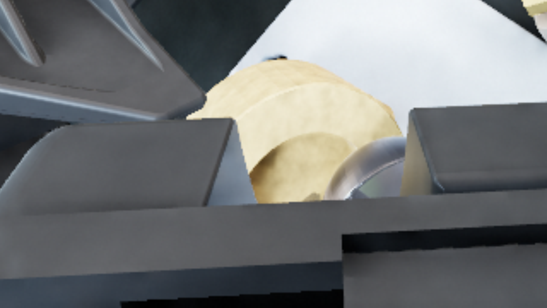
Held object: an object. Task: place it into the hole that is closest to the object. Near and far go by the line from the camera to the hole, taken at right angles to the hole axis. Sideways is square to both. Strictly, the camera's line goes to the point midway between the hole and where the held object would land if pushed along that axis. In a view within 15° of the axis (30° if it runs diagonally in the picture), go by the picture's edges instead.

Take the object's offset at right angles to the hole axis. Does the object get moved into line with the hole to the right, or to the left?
left

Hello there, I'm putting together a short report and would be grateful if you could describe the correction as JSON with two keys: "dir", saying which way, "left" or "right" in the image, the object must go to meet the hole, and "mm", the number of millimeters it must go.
{"dir": "left", "mm": 23.8}

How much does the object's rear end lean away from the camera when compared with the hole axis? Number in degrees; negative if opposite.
7

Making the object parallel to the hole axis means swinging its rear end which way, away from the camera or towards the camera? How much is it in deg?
Towards, 7 degrees

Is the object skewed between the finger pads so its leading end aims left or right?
Left
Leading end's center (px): (372, 169)
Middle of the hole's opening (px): (308, 209)
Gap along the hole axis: 11.8 mm
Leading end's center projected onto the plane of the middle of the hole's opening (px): (355, 154)
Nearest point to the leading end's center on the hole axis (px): (321, 228)
